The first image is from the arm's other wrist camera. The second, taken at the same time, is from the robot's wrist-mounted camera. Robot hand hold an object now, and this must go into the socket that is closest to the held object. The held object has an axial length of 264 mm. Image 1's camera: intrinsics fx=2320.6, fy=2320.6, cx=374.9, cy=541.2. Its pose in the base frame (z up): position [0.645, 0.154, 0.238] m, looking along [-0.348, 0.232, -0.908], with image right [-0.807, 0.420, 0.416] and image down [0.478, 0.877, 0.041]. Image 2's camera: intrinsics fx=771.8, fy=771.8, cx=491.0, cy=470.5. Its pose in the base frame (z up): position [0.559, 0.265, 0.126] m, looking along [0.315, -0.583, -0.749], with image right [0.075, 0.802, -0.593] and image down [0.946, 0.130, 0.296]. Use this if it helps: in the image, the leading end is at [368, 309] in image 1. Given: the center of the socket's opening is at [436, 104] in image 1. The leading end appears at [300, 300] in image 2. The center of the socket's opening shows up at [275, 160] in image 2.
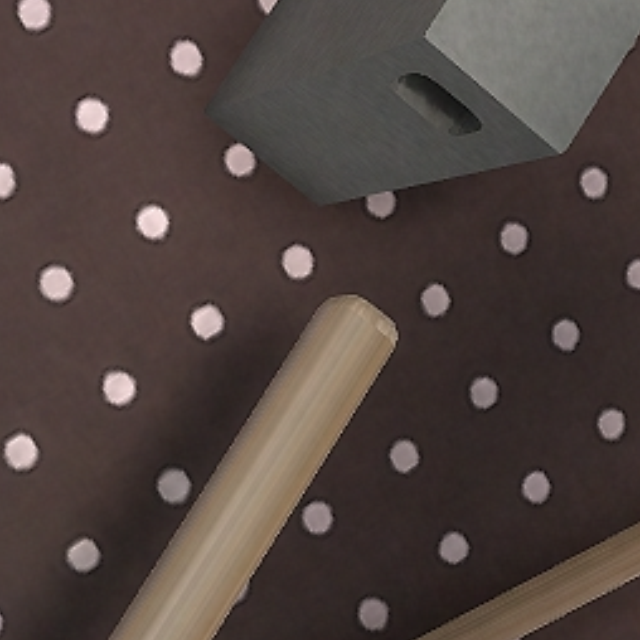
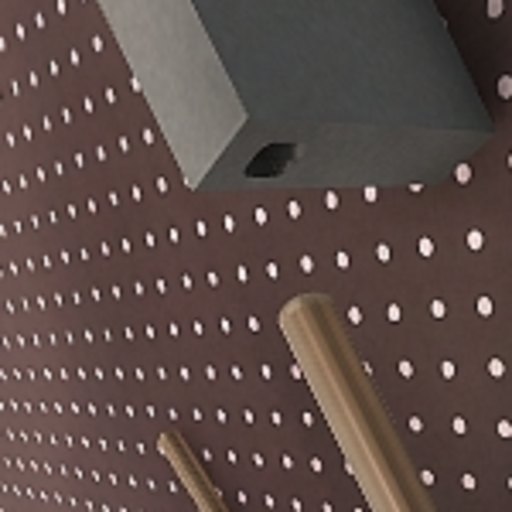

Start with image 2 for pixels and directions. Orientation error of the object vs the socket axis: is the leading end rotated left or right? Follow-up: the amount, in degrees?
0°

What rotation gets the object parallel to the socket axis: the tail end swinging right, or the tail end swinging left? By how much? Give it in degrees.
0°

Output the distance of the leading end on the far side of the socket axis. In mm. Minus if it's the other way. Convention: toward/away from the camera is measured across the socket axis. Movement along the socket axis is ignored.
-8

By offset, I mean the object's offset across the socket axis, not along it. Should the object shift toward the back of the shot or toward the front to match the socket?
Toward the back
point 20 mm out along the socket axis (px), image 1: [320, 284]
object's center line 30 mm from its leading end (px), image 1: [181, 605]
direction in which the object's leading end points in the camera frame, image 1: [0.51, -0.84, 0.20]
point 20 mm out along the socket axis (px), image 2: [337, 286]
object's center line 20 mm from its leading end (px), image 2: [367, 436]
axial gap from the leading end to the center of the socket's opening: 22 mm
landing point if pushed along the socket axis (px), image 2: [227, 151]
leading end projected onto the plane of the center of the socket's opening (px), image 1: [498, 104]
